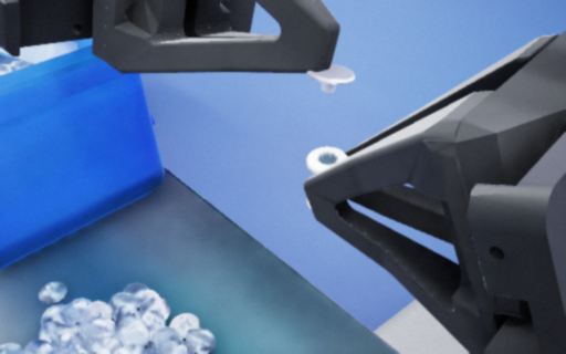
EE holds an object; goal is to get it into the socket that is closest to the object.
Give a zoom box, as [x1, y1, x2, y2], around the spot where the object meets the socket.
[290, 60, 420, 190]
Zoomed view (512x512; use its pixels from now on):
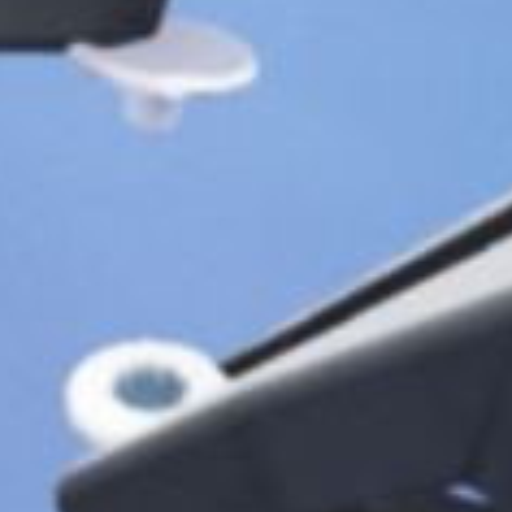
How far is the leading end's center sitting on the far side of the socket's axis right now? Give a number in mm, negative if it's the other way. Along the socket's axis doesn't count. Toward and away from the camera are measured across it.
2.6
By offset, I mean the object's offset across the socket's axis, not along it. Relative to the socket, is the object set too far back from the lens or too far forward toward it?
Too far back from the lens, 2.6 mm.
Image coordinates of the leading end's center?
[149, 122]
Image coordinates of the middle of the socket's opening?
[149, 389]
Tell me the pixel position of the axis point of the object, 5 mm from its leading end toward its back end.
[160, 60]
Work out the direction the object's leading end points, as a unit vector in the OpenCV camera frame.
[-0.12, 0.87, 0.48]
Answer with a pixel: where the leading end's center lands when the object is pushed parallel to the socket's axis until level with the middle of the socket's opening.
[150, 370]
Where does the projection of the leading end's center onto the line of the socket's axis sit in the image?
[148, 140]
